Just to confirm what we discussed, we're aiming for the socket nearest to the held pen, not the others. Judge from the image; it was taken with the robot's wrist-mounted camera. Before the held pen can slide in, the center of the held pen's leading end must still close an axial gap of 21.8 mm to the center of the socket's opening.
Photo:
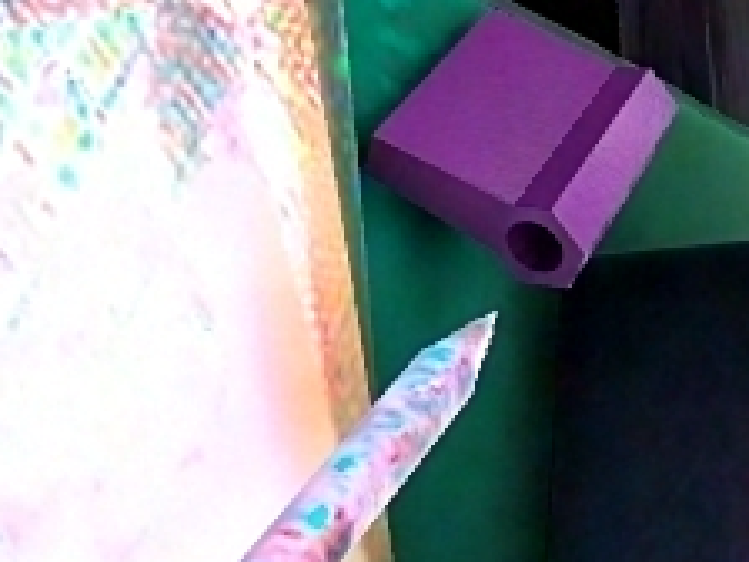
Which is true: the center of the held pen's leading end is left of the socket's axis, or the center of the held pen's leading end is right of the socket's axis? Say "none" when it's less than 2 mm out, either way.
none

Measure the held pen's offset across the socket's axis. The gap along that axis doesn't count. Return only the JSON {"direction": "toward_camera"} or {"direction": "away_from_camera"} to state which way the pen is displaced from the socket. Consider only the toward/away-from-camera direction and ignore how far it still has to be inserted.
{"direction": "toward_camera"}

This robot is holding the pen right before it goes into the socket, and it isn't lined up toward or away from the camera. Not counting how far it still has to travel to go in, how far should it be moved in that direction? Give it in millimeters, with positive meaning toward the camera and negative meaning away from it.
-6.9 mm

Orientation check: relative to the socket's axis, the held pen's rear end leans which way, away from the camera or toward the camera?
toward

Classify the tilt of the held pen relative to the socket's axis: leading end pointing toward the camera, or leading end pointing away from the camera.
away
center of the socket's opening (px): x=534, y=247
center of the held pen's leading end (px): x=494, y=313
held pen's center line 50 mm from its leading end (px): x=309, y=542
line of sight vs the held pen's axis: 39°
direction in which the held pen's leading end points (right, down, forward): [0.54, -0.61, 0.58]
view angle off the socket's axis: 45°
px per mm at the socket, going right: 6.6
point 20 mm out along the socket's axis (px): x=477, y=329
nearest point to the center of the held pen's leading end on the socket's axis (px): x=472, y=336
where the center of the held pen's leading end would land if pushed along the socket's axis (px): x=557, y=223
